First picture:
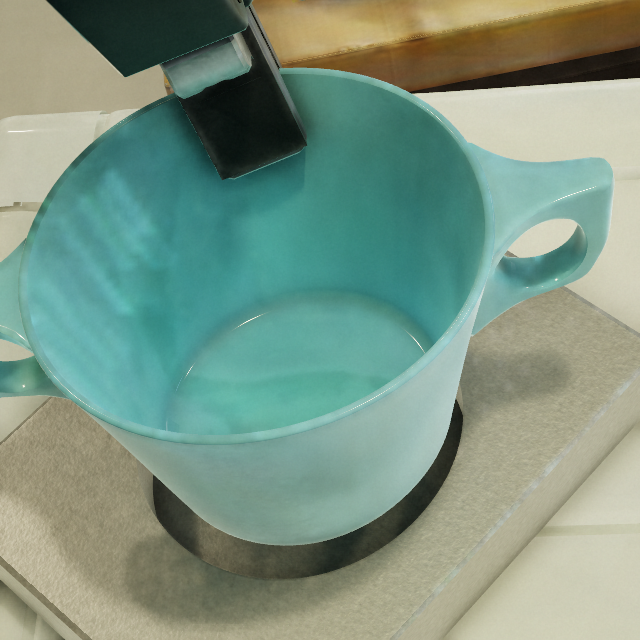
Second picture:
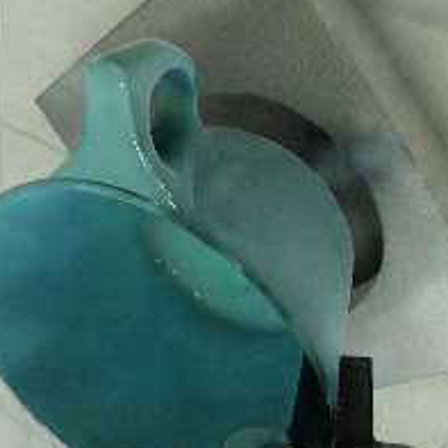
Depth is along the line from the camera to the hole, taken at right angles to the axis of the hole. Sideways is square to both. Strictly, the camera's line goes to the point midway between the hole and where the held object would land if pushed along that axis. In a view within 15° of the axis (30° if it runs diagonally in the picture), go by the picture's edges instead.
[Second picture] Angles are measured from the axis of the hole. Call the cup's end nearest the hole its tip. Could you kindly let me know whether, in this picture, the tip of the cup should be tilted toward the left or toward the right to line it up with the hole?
The tip should be tilted toward the right.
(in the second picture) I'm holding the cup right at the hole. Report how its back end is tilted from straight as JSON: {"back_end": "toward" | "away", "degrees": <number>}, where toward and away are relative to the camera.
{"back_end": "toward", "degrees": 2}
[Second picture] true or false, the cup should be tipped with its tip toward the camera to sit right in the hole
true
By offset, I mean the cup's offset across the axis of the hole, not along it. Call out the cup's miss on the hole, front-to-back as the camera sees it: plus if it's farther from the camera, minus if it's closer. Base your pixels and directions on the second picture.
+3.5 mm
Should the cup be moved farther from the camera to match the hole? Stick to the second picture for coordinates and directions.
No
